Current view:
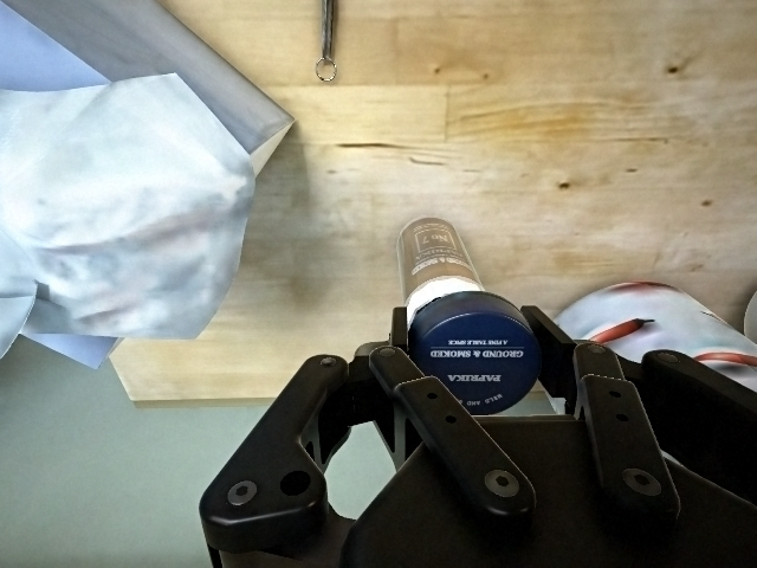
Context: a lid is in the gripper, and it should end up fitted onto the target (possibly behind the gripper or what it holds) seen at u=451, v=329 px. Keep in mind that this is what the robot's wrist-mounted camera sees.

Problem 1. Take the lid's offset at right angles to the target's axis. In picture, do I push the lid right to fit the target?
No
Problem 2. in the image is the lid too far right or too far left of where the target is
too far right
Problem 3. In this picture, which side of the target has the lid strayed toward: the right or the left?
It has strayed toward the right.
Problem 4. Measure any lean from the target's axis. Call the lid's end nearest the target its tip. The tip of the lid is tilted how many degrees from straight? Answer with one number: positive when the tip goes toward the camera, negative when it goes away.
-7°
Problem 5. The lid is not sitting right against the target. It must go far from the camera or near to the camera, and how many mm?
Far from the camera, by 13.2 mm.
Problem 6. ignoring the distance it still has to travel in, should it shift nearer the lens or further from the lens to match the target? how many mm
further from the lens, 13.2 mm
